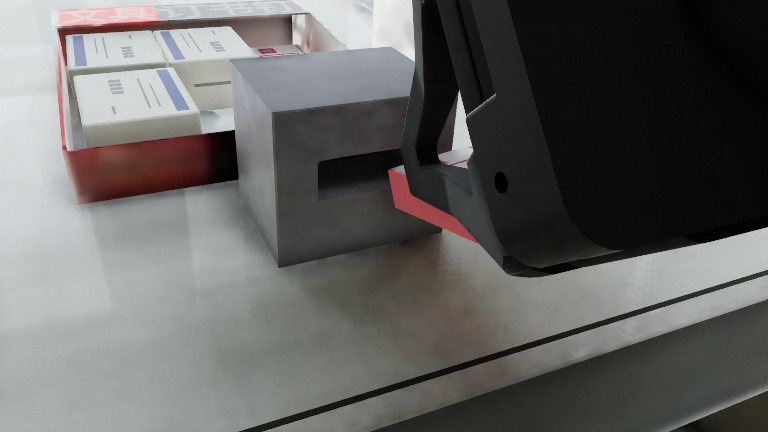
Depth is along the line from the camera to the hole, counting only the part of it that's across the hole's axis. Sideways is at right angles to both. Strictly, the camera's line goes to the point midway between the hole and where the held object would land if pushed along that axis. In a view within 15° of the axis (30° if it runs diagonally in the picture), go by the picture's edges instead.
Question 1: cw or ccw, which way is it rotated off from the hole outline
ccw
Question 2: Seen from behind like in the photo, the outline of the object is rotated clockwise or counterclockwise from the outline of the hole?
counterclockwise
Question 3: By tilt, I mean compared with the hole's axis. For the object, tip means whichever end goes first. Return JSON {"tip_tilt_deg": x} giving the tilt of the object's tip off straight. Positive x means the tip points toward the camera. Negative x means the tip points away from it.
{"tip_tilt_deg": -13.9}
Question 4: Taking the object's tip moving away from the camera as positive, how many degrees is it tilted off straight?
13.9°
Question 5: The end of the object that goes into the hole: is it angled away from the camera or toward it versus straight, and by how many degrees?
Away from the camera, 13.9°
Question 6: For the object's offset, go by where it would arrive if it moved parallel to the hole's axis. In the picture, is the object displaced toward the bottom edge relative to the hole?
No
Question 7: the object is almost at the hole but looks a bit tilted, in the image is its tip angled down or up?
its tip is angled down.
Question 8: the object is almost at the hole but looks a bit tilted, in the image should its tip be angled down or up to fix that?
its tip should be angled up.
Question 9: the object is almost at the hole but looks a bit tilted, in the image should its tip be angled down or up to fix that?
its tip should be angled up.
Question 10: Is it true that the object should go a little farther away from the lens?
No
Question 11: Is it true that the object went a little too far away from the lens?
Yes
